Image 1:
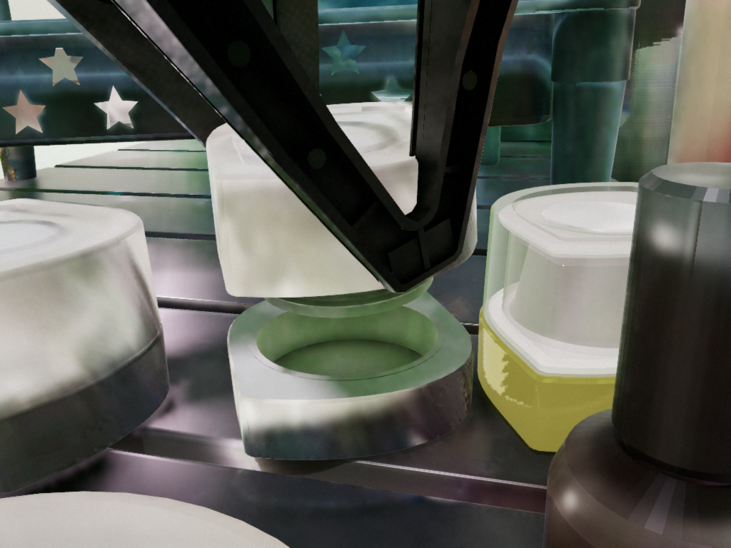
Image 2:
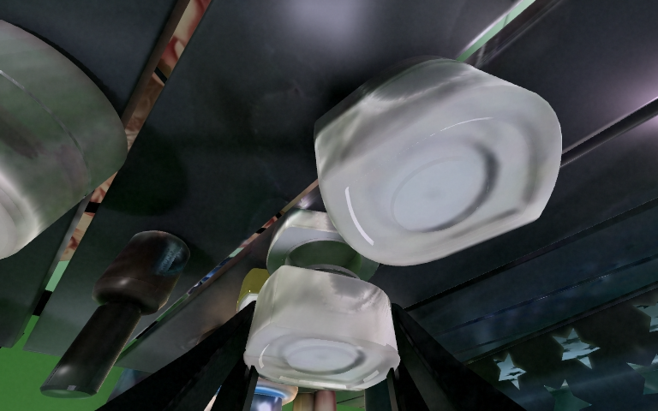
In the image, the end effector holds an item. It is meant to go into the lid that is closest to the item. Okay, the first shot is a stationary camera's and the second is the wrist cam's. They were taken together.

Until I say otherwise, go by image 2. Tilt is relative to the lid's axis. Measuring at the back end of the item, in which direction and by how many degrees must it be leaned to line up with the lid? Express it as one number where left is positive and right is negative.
-4°
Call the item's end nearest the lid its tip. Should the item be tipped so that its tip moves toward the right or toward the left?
Its tip should move toward the left.
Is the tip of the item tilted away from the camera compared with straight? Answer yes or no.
yes
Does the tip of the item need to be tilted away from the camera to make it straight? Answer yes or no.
no
